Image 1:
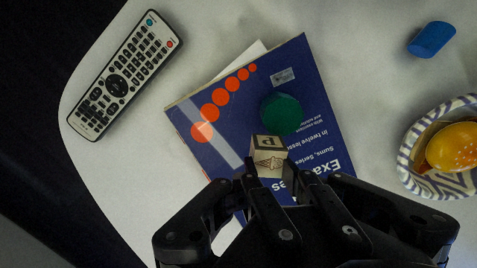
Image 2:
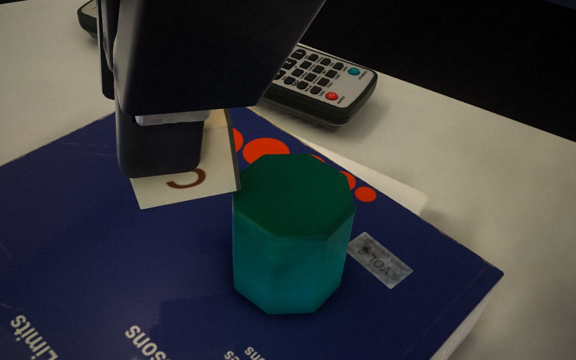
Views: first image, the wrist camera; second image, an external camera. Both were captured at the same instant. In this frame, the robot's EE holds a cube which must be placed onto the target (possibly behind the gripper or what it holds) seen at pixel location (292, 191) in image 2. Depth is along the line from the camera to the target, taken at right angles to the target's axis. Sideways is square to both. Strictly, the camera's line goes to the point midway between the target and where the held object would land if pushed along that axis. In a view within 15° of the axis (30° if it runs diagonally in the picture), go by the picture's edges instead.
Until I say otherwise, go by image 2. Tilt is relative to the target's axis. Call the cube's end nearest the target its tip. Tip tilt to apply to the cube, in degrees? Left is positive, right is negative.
+5°

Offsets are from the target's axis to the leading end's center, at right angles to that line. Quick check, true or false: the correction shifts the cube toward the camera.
True

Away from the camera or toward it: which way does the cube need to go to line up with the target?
toward

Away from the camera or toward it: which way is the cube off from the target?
away

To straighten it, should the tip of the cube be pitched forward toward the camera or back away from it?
The tip should be pitched forward toward the camera.

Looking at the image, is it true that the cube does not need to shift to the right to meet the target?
No

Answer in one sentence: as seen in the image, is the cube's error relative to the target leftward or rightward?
Its error is leftward.

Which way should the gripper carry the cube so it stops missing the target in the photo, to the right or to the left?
It should carry it to the right.
